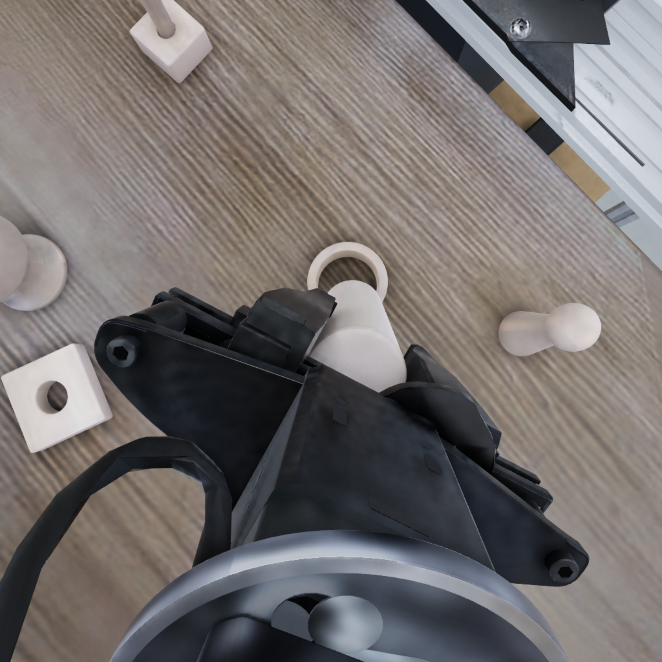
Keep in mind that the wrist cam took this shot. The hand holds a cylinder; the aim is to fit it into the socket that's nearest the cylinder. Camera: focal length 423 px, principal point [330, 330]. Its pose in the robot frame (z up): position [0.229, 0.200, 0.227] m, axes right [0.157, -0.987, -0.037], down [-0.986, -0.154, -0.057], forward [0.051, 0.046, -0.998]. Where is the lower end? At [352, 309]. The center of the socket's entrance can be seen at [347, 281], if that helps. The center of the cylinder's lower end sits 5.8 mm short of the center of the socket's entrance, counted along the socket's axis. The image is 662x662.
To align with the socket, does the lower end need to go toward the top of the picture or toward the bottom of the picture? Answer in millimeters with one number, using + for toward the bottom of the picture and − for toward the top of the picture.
-15.1

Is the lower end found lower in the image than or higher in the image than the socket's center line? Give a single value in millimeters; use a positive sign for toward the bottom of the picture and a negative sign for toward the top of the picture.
15.1

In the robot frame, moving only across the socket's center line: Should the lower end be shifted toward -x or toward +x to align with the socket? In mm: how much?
14.5 mm +x

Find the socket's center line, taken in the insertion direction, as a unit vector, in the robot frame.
[0.00, 0.00, -1.00]

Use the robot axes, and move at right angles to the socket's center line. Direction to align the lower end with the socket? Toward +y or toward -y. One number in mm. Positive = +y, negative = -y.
4.7

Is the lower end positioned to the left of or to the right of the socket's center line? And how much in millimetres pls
2.4 mm right

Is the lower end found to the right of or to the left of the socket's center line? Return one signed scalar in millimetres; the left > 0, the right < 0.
-2.4

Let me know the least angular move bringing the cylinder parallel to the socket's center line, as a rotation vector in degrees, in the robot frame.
[-3, 18, 0]

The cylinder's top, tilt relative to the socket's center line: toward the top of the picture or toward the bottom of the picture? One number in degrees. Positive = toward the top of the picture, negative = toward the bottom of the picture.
-18

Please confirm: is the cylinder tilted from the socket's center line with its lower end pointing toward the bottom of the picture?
No

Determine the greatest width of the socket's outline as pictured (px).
63

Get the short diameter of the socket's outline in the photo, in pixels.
62

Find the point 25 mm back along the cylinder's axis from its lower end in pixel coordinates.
[353, 322]

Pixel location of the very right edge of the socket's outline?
[379, 281]

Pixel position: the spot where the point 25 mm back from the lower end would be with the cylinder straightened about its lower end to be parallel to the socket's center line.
[353, 303]

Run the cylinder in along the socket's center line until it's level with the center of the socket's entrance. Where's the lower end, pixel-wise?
[352, 311]
